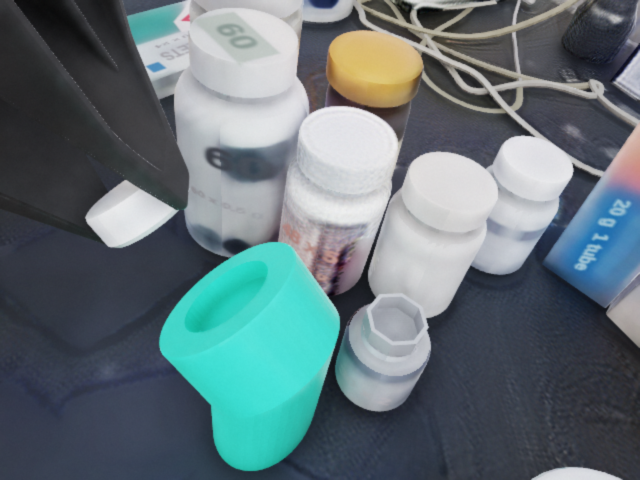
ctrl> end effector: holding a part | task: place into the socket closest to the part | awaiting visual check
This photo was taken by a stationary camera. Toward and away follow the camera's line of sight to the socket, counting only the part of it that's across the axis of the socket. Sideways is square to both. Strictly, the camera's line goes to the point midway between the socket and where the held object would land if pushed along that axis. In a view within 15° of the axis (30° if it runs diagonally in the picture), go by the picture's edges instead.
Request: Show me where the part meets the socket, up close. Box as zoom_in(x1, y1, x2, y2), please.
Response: zoom_in(80, 160, 350, 430)
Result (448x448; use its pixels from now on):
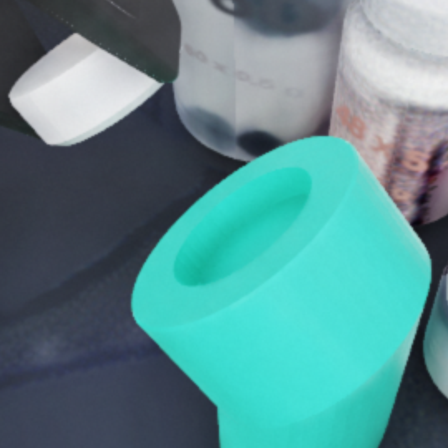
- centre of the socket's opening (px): [242, 223]
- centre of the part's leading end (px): [119, 98]
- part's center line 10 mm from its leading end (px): [81, 51]
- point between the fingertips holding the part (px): [107, 83]
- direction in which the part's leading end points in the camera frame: [0.50, 0.76, 0.42]
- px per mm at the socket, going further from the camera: 2.2
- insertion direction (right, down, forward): [0.51, 0.75, 0.41]
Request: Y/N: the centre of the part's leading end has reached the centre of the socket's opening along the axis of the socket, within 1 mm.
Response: no
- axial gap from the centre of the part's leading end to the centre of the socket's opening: 29.9 mm
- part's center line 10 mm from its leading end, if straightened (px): [80, 51]
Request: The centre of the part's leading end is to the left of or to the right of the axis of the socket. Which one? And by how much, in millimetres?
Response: left, 2.5 mm
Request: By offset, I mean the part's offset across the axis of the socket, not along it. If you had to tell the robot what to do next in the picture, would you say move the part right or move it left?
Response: I'd say move it right.
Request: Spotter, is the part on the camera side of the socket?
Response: No
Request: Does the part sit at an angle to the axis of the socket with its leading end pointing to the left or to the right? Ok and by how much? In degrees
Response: left, 1°
